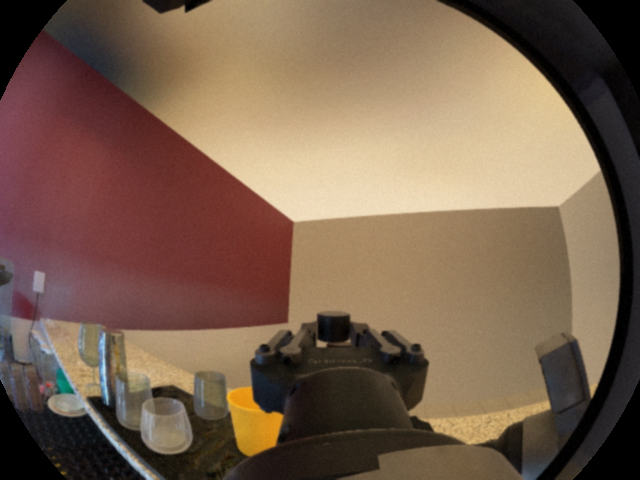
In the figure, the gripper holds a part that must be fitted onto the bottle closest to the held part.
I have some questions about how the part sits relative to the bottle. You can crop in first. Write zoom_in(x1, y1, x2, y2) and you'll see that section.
zoom_in(270, 280, 370, 380)
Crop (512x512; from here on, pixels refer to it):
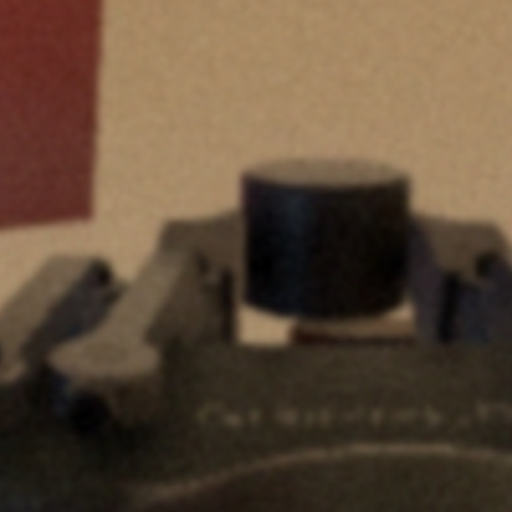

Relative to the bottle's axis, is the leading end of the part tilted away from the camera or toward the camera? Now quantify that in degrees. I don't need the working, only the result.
Away, 7.8°

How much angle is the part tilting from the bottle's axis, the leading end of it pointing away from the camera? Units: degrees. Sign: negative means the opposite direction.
7.8

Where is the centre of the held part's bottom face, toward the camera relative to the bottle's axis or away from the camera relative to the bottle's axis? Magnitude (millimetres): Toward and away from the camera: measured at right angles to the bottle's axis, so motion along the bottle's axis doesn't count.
Can't tell exactly from this view: somewhere between 21.0 mm toward and 4.0 mm away. A closer look or another angle would help.

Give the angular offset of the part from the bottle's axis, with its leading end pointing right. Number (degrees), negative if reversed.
0.3

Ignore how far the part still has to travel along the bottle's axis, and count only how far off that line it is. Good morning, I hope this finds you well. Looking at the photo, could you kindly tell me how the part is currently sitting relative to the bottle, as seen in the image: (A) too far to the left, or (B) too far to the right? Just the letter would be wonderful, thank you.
A
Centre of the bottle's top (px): (363, 325)
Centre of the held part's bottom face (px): (323, 297)
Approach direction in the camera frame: [-0.03, 0.96, -0.26]
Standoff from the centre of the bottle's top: 6.0 mm
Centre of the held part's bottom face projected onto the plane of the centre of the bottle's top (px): (322, 328)
